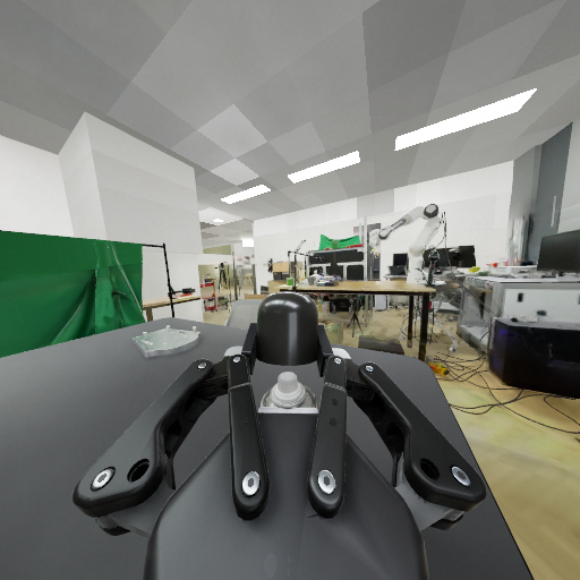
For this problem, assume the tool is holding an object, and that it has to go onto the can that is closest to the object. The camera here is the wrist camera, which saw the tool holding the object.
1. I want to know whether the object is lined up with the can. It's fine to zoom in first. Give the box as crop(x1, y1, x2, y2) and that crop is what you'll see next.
crop(200, 280, 360, 440)
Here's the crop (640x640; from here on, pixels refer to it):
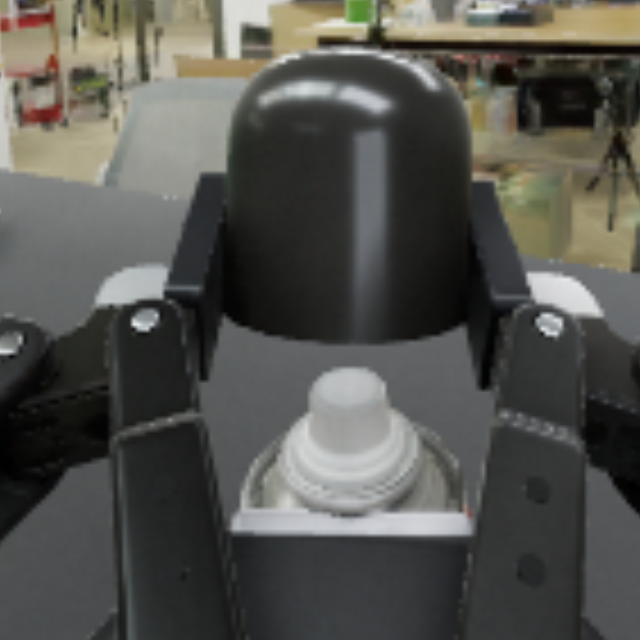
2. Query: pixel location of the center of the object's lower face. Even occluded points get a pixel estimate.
(345, 302)
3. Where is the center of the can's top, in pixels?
(347, 387)
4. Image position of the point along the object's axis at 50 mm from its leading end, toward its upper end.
(352, 65)
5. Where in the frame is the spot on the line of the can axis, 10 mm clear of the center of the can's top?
(345, 345)
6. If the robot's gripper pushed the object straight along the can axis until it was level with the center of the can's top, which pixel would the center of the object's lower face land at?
(351, 401)
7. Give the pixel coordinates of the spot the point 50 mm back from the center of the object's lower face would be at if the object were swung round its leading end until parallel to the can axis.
(333, 68)
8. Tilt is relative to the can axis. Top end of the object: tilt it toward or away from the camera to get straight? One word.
toward
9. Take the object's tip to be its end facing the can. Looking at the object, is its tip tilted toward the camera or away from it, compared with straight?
toward
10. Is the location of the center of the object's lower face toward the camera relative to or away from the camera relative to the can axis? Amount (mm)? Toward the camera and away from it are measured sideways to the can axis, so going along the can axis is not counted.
Toward, 4.7 mm
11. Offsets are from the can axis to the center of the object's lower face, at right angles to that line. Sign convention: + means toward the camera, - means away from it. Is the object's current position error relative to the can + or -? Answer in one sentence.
The error is +.
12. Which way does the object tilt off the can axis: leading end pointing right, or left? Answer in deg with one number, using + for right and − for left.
-5
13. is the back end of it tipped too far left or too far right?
right
